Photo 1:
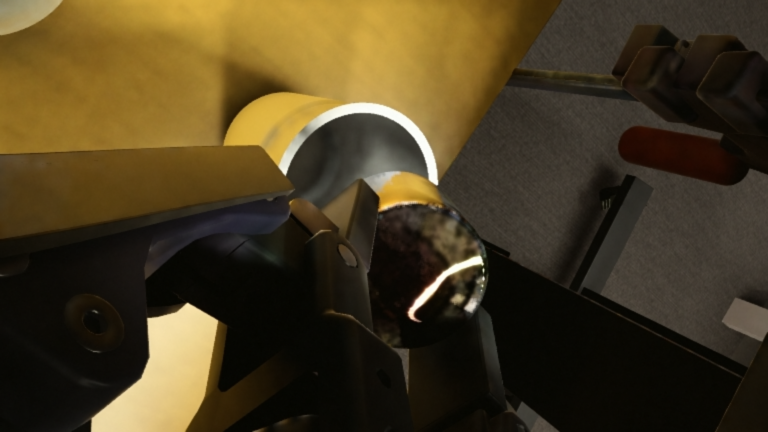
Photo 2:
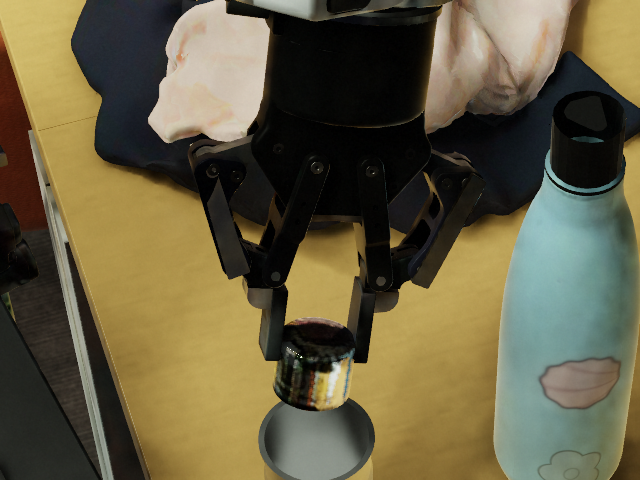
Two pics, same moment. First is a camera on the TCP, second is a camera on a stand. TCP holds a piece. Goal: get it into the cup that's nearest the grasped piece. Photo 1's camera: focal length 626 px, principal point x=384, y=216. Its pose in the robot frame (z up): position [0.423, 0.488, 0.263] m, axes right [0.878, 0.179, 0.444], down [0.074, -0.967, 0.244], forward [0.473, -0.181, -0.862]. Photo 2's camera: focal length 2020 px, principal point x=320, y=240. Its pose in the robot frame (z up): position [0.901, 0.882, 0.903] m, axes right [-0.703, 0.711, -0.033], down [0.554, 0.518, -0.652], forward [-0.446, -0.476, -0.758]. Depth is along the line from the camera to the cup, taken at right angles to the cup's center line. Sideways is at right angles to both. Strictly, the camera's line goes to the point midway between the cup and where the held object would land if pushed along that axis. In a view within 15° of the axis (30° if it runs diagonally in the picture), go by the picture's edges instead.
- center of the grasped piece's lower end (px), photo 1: x=393, y=236
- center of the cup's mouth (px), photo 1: x=358, y=193
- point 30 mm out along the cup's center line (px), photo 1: x=402, y=215
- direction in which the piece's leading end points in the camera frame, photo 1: [-0.12, -0.32, 0.94]
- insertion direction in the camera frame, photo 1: [-0.44, -0.24, 0.86]
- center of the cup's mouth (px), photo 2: x=316, y=438
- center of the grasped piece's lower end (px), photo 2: x=310, y=388
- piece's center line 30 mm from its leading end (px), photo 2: x=317, y=337
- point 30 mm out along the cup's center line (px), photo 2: x=314, y=402
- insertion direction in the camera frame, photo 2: [0.03, 0.65, 0.76]
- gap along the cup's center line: 33 mm
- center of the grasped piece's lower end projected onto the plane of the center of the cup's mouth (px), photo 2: x=313, y=428
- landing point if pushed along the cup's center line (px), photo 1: x=346, y=208
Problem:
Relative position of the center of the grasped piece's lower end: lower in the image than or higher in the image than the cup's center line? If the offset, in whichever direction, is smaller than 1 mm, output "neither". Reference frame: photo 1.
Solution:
lower
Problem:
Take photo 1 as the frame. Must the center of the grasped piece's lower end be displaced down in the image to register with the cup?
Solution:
no
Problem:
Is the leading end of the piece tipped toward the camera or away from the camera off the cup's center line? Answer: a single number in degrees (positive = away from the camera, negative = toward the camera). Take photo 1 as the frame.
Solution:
15
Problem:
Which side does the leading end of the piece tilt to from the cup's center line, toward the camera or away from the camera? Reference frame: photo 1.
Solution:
away
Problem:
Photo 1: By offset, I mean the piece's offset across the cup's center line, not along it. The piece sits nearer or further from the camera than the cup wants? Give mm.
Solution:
Nearer, 1 mm.
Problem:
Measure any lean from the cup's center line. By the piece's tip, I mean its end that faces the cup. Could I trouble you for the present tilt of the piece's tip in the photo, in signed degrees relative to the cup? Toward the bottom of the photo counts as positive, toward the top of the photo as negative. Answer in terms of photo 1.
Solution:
-13°
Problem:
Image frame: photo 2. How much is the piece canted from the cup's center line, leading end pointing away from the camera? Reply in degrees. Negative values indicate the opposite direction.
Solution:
-18
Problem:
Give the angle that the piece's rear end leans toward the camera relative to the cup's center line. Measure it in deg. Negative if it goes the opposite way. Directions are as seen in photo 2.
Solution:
-18
